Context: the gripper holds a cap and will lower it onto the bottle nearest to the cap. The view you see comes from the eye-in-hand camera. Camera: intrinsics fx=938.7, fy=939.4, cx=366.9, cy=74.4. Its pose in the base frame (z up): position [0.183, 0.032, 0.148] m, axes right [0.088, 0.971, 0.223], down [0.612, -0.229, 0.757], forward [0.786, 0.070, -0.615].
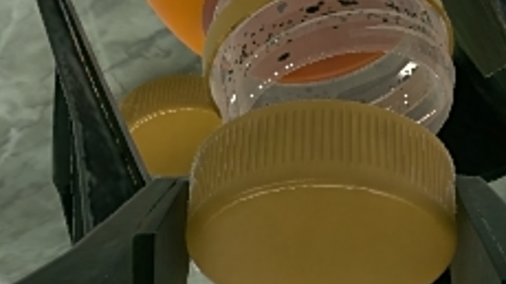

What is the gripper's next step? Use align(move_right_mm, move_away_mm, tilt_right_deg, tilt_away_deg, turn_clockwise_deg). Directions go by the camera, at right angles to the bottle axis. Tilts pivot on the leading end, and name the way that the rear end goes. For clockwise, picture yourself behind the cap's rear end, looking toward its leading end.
align(5.5, -6.3, 12, 3, 0)

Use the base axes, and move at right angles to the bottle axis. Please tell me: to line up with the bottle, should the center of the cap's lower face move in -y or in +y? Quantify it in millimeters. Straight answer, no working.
+y, 5 mm

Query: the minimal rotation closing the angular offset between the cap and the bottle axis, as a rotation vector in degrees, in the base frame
[-12, 2, 0]

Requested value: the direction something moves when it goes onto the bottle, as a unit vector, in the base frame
[0.00, 0.00, -1.00]

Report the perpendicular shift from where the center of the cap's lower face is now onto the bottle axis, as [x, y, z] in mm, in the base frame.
[-6.4, 5.4, 0.0]
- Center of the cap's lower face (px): (323, 180)
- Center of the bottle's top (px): (345, 120)
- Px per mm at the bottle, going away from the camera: 3.8
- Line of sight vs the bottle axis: 54°
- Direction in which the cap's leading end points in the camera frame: [-0.02, -0.76, 0.65]
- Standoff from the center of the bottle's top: 5 mm
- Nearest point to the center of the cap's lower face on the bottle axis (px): (353, 149)
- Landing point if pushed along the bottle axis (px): (316, 151)
